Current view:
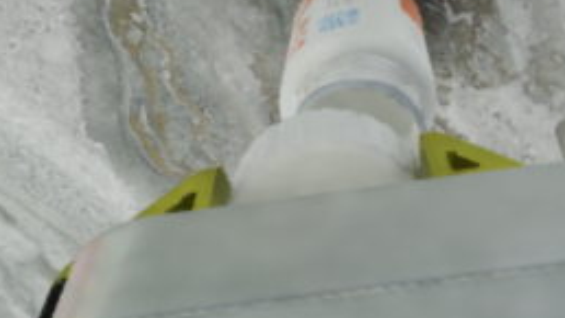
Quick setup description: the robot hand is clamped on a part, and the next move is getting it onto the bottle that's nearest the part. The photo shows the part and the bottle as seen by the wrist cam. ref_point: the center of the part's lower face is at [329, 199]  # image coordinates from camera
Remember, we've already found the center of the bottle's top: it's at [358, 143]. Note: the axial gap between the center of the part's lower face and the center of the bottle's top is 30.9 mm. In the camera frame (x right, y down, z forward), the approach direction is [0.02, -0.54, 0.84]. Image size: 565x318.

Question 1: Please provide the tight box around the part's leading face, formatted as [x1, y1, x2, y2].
[232, 108, 425, 281]
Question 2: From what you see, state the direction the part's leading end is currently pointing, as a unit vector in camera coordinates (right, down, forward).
[-0.02, -0.43, 0.90]
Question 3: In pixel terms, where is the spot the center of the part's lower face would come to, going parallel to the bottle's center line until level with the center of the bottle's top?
[333, 130]
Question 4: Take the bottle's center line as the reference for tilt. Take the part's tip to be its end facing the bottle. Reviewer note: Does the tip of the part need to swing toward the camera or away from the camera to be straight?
The tip needs to swing 7° toward the camera.
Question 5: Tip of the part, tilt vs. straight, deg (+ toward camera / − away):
-7°
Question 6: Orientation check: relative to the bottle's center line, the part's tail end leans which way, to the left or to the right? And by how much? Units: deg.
right, 2°
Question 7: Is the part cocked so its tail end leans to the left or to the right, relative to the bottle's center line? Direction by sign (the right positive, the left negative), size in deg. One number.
2
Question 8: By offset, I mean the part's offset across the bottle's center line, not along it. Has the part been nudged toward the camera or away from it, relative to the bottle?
Toward it
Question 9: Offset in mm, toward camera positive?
4 mm
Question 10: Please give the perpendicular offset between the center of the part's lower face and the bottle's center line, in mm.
7 mm
